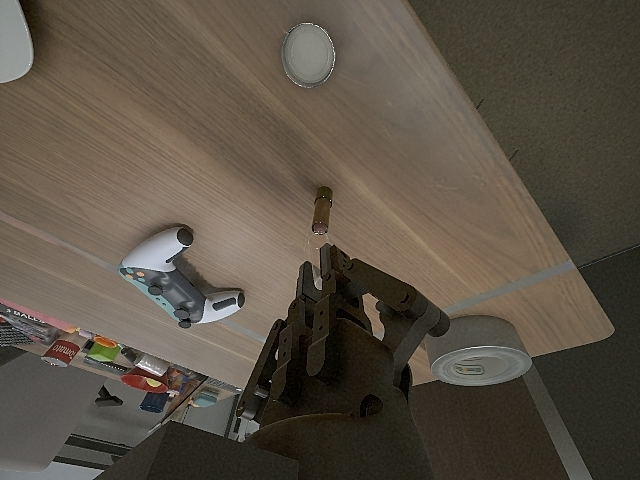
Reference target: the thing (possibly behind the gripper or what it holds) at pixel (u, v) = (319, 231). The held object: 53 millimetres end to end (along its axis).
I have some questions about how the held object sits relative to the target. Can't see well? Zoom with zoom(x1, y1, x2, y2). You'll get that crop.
zoom(260, 180, 360, 280)
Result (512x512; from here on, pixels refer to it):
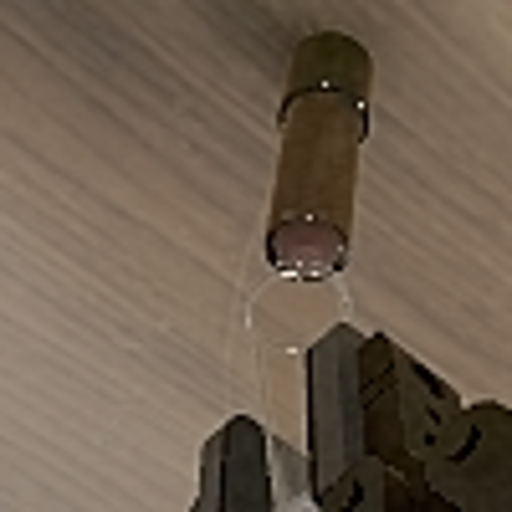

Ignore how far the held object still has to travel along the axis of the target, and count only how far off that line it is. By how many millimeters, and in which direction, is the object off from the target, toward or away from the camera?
6.0 mm away from the camera

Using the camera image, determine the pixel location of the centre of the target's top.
(305, 261)

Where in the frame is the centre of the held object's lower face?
(296, 302)

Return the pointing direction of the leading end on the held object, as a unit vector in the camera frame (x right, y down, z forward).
[-0.12, -0.61, 0.78]

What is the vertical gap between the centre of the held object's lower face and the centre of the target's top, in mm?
3.8 mm

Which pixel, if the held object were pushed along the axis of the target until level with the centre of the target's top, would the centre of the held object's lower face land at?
(298, 287)

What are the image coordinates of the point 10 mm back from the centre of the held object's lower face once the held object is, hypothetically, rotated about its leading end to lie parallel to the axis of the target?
(291, 341)
